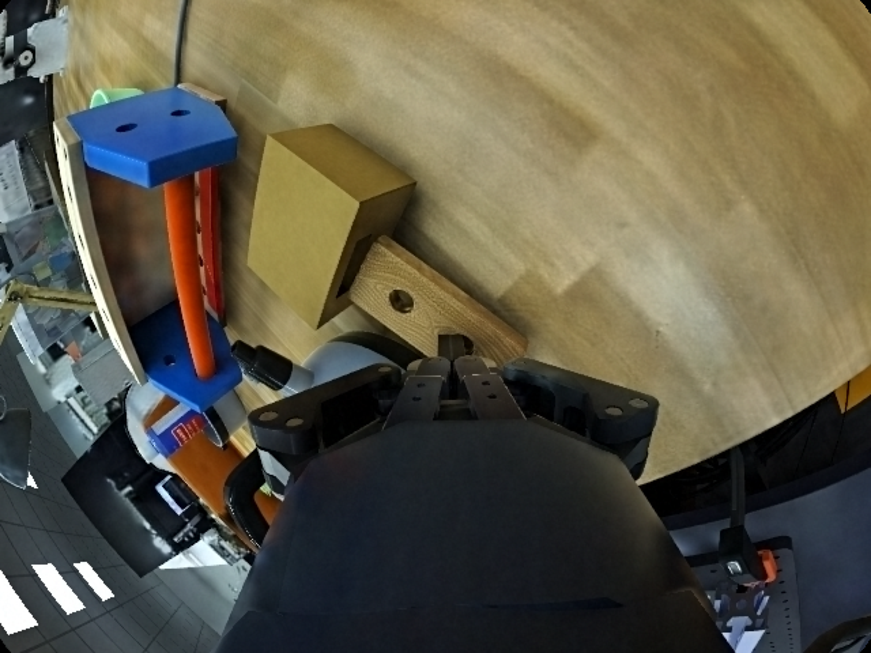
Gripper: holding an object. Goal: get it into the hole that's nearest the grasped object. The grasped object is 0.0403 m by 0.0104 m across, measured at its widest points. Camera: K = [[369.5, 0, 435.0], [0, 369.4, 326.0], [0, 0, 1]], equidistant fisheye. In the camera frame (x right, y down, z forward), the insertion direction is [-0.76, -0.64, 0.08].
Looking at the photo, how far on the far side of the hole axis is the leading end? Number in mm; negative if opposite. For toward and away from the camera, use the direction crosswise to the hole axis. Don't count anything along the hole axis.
3
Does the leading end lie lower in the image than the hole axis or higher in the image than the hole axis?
Higher
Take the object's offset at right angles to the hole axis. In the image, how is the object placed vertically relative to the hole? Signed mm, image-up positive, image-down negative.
+4 mm
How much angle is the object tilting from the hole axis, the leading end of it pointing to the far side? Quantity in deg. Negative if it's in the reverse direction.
-7
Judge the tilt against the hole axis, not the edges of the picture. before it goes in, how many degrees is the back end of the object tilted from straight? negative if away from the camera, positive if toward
-7°
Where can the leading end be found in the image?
[363, 266]
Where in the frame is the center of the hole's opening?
[352, 267]
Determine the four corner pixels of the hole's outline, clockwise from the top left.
[357, 241], [372, 233], [348, 290], [335, 299]
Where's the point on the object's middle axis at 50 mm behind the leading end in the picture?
[443, 324]
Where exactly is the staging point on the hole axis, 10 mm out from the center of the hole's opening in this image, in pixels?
[366, 280]
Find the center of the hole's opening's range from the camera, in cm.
18.7 cm
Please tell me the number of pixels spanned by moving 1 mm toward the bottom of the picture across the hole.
2.0
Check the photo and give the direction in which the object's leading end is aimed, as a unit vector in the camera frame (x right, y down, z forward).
[-0.81, -0.59, -0.05]
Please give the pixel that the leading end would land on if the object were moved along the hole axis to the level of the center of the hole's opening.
[359, 262]
